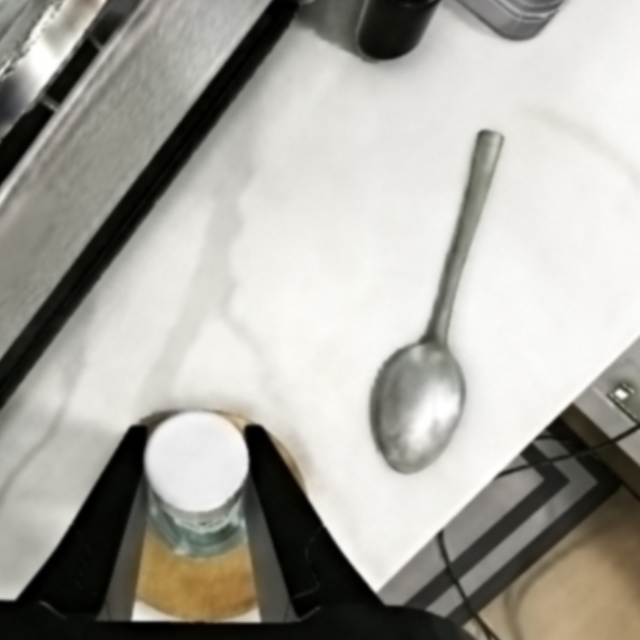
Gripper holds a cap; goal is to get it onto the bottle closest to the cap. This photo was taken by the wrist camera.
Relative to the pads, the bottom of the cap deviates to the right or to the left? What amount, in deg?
1° right

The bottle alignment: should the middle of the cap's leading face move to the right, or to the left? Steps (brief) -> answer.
Bottom at (196, 476), bottle at (201, 496)
Gap along the axis ≈ 2.4 mm
Pushed straight on, it lands at (197, 477)
Its miss has a component of 4.4 px to the left
Scale that way ≈ 4.07 px/mm
Offset = 4.4 / 4.07 = 1.1 mm
Answer: Right

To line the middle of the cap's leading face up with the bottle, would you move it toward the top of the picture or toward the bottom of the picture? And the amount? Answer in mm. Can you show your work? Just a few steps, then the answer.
Bottom at (196, 476), bottle at (201, 496)
Gap along the axis ≈ 2.4 mm
Pushed straight on, it lands at (197, 477)
Its miss has a component of 19.9 px toward the top of the picture
Scale that way ≈ 4.07 px/mm
Offset = 19.9 / 4.07 = 4.9 mm
Answer: 4.9 mm down

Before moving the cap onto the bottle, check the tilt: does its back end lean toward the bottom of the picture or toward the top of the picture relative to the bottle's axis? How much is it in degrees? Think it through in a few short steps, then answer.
Bottom at (196, 476)
20 mm back along its center line: (195, 460)
If it were straight, that would be at (195, 472)
The difference has a component of 11.7 px toward the top of the picture
At about 4.69 px/mm, that's 11.7 / 4.69 = 2.5 mm
Its back end leans asin(2.5 / 20) = 7° that way, so its bottom points toward the bottom of the picture
Answer: 7° up
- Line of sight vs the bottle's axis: 1°
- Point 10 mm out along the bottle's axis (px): (201, 496)
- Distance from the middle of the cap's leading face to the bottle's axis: 5.0 mm
